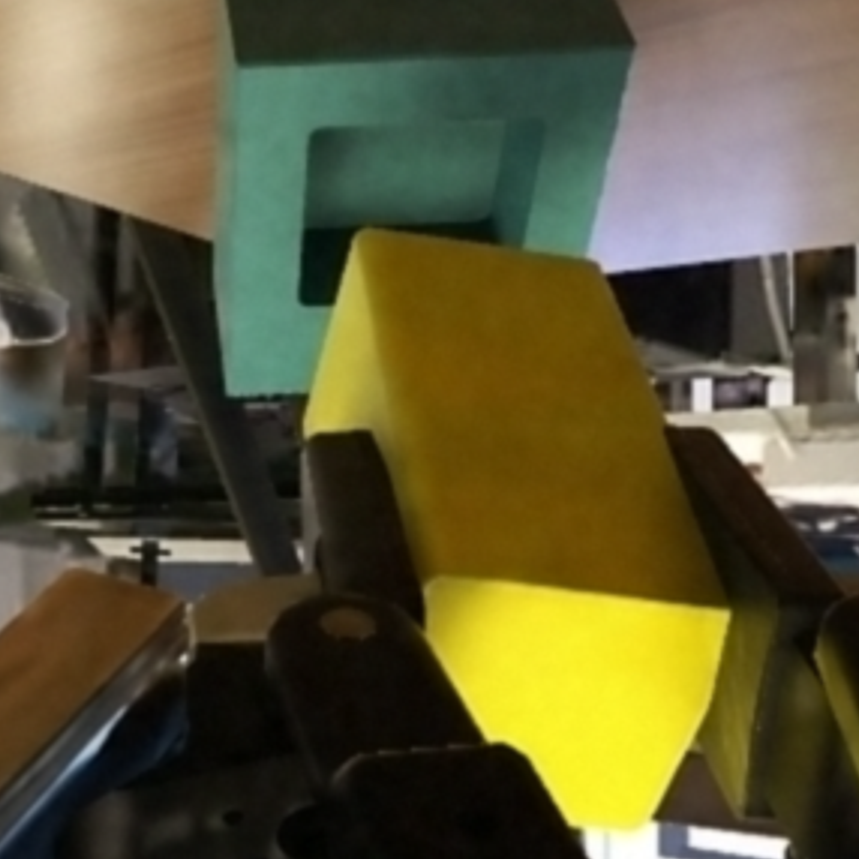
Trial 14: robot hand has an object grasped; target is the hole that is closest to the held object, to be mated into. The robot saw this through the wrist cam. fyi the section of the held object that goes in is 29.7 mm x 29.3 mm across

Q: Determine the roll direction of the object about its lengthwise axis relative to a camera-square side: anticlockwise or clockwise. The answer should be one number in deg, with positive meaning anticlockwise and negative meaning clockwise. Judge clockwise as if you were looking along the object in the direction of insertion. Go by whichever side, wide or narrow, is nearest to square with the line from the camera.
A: -28
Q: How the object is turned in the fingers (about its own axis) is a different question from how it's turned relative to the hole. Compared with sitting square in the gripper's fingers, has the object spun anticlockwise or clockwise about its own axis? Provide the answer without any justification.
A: Clockwise
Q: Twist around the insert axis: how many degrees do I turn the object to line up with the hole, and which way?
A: 11°, counterclockwise
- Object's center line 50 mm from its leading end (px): [526, 642]
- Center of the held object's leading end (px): [446, 347]
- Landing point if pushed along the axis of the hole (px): [405, 190]
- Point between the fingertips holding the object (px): [502, 515]
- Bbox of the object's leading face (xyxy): [300, 223, 604, 458]
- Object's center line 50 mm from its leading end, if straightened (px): [538, 698]
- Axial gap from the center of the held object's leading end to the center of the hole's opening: 30.2 mm
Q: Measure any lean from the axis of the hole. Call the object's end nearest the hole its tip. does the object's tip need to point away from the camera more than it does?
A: no
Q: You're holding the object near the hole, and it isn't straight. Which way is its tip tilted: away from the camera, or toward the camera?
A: away
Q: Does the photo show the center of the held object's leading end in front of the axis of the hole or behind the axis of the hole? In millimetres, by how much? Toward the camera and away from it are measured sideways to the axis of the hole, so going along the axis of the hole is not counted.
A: In front, 4.9 mm
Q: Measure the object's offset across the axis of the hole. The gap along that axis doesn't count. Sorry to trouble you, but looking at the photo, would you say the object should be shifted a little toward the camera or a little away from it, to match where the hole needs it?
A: away
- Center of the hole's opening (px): [416, 216]
